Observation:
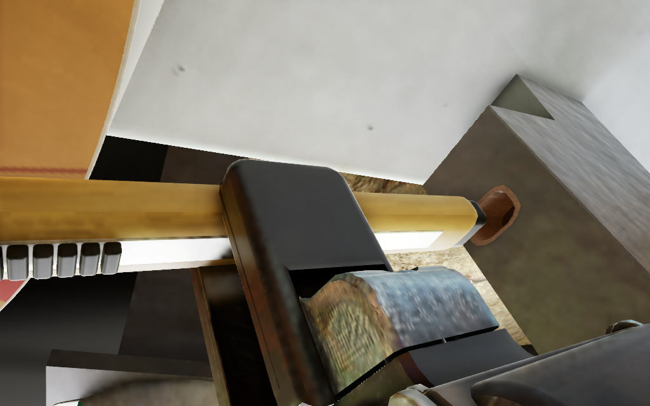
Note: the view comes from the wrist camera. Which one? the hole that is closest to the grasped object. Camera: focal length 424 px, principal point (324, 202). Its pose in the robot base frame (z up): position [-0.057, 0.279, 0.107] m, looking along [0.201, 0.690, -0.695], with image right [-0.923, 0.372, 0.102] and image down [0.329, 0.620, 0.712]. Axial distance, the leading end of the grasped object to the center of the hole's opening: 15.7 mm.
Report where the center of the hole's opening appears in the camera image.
(490, 216)
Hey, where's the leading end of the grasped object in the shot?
(468, 223)
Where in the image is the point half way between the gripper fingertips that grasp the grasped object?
(260, 211)
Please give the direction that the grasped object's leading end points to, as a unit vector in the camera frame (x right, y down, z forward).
[0.83, 0.02, 0.55]
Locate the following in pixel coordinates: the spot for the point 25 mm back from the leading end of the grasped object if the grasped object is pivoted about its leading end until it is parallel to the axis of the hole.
(396, 225)
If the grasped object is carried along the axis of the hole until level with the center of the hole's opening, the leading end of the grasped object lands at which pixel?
(505, 222)
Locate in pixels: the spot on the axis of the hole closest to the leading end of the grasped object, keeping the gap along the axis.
(453, 217)
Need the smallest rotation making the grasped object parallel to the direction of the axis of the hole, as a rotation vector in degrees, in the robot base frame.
[-1, -1, 0]
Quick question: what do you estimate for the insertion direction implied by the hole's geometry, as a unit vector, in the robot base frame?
[-0.64, 0.70, -0.30]
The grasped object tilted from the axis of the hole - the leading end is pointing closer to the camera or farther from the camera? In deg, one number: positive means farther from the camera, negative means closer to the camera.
-1
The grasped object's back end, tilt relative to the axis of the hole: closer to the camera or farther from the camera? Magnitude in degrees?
1° farther
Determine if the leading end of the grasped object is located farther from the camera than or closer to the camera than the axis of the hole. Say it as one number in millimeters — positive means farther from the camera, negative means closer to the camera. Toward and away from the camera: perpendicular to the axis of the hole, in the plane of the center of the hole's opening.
-4.6
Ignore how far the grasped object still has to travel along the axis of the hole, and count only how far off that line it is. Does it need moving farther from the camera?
Yes.
